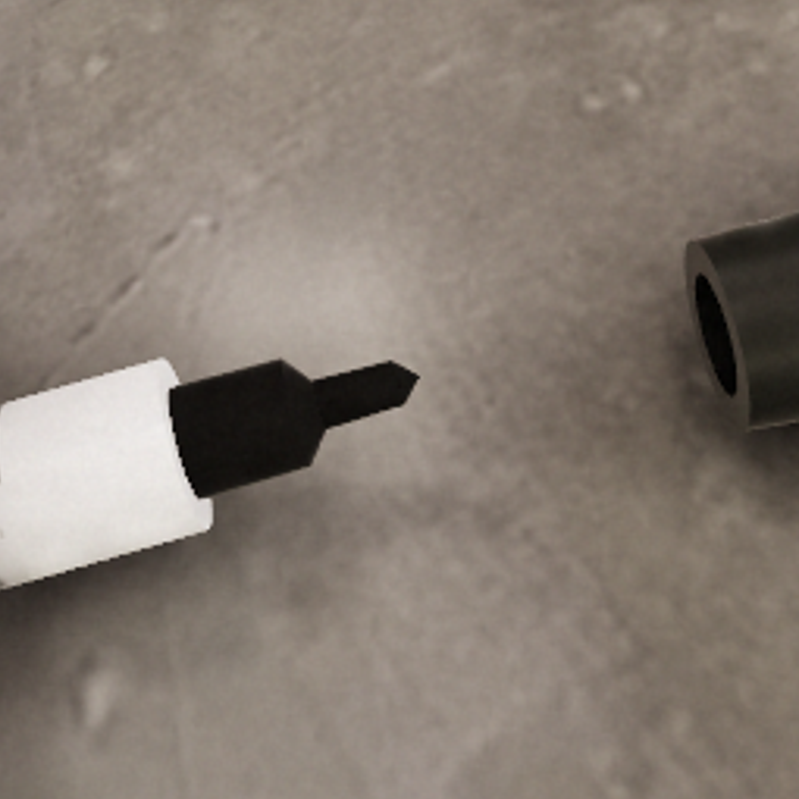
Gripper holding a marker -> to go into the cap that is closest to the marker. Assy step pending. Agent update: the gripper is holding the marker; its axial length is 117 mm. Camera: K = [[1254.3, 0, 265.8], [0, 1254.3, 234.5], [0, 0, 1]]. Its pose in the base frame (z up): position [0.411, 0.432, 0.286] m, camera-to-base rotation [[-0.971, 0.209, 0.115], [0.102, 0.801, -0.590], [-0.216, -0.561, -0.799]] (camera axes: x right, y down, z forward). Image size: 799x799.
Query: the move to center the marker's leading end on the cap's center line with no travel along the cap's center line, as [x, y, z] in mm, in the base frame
[0.0, 1.1, -2.0]
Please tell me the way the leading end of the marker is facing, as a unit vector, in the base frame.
[-1.00, -0.09, 0.00]
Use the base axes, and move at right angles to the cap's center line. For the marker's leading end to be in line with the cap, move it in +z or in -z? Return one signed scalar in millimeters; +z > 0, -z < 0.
-2
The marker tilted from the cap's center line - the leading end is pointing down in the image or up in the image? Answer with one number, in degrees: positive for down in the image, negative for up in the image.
-3.4
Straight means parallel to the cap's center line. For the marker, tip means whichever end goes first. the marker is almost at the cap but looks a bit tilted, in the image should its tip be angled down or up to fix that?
its tip should be angled down.
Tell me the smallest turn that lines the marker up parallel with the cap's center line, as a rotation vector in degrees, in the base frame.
[0, 1, -4]
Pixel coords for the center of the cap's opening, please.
(715, 334)
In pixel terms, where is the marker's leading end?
(420, 376)
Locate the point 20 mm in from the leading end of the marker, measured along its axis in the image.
(196, 439)
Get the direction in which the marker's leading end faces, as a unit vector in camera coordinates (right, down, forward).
[0.96, -0.28, -0.06]
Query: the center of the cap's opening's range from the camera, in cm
11.2 cm
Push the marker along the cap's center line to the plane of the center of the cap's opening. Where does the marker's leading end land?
(712, 311)
